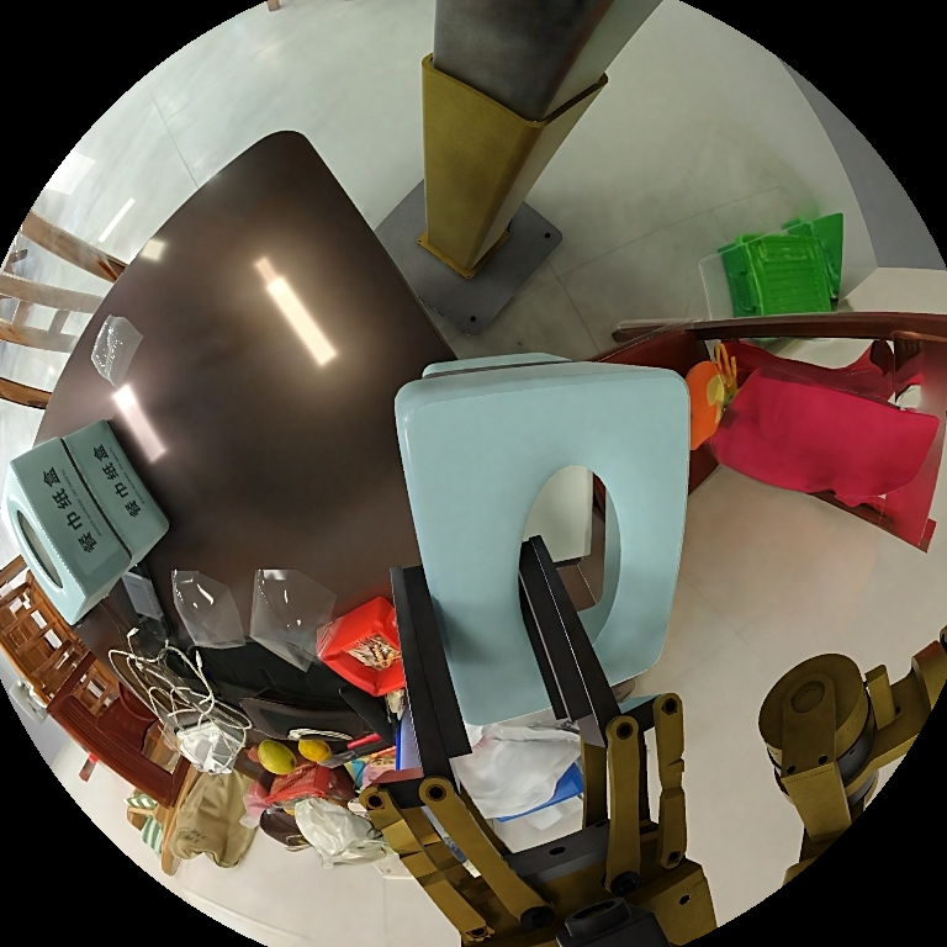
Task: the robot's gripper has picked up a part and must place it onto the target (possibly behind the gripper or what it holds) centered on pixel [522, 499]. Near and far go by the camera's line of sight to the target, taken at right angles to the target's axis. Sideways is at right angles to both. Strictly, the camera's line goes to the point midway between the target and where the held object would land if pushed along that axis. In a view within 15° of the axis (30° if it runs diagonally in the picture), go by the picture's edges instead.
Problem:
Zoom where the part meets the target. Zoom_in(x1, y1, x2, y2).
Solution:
zoom_in(310, 170, 770, 630)
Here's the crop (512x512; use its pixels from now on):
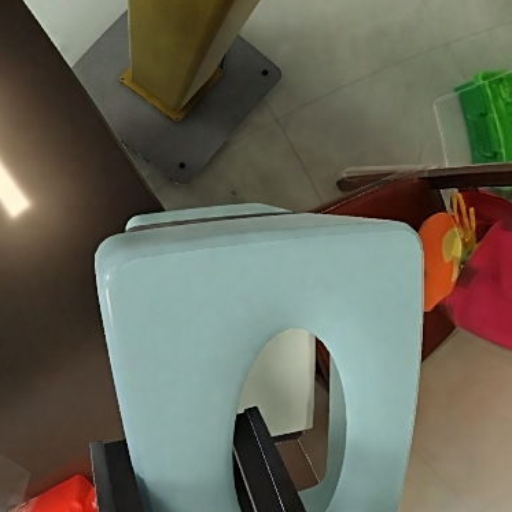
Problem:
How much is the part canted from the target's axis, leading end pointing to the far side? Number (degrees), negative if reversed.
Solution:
1
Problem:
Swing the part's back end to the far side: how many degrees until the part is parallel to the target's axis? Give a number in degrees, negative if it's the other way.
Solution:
1
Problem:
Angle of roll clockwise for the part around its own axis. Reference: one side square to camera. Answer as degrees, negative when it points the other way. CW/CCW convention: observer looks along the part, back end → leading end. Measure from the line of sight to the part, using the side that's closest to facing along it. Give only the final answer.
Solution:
32
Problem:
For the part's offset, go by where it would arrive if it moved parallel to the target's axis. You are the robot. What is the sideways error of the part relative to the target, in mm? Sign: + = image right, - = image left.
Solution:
-6.5 mm
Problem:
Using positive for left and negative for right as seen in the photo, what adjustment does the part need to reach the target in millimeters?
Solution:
-6.5 mm
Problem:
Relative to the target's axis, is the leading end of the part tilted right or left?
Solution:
Left
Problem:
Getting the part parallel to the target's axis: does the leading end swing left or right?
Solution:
Right
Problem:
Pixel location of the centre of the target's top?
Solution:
(237, 366)
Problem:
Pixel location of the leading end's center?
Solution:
(235, 387)
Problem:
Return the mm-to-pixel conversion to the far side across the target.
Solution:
1.7
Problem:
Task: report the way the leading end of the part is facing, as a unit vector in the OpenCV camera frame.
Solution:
[-0.19, -0.25, 0.95]
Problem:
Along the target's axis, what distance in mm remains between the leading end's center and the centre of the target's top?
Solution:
19.4 mm
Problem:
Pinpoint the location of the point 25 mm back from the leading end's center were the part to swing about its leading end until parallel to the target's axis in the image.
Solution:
(248, 412)
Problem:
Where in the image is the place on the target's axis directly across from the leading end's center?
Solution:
(246, 381)
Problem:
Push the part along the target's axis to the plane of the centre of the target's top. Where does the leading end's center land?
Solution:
(226, 371)
